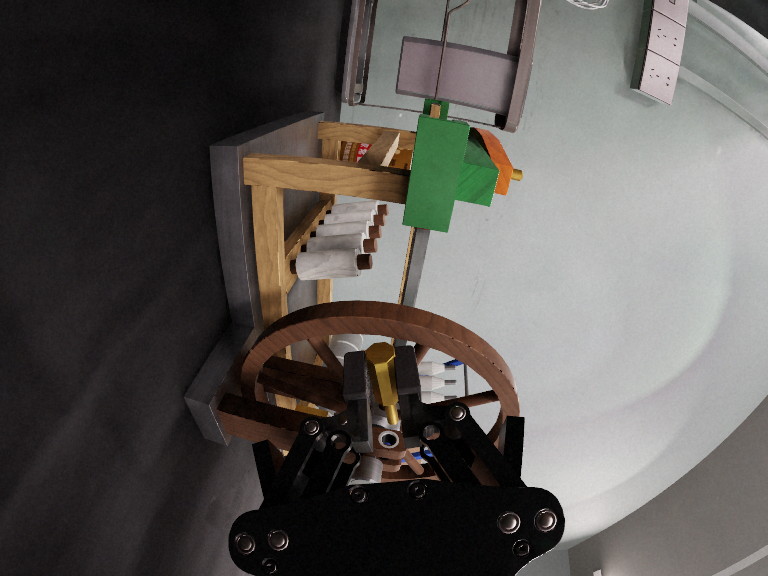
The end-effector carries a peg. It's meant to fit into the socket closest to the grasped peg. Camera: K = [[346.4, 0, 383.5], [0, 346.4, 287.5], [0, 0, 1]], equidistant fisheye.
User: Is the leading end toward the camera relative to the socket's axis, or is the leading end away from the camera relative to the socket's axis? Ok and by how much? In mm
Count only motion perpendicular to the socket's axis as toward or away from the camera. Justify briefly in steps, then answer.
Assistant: Leading end at [393, 421], socket at [388, 439]
Gap along the axis ≈ 3.8 mm
Pushed straight in, it lands at [392, 425]
Its miss has a component of 14.3 px away from the camera
Scale that way ≈ 1.88 px/mm
Offset = 14.3 / 1.88 = 7.6 mm
Final answer: Away, 7.6 mm
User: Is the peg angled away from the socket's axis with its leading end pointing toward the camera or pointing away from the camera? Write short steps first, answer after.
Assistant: Leading end at [393, 421]
30 mm back along its center line: [385, 380]
If it were straight, that would be at [401, 377]
The difference has a component of 4.7 px toward the camera
At about 2.01 px/mm, that's 4.7 / 2.01 = 2.3 mm
Its back end leans asin(2.3 / 30) = 4° that way, so its leading end points away from the camera
Final answer: Away
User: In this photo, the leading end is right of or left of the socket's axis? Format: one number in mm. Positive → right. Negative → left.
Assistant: 0.2
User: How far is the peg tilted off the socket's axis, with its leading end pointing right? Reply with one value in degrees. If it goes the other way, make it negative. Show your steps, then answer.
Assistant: Leading end at [393, 421]
30 mm back along its center line: [385, 380]
If it were straight, that would be at [401, 377]
The difference has a component of 15.4 px left
At about 2.67 px/mm, that's 15.4 / 2.67 = 5.8 mm
Its back end leans asin(5.8 / 30) = 11° that way, so its leading end points right
Final answer: 11
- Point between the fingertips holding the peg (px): [381, 361]
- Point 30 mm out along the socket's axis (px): [396, 399]
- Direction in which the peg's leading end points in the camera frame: [0.12, 0.79, 0.60]
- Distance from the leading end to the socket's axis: 7.6 mm
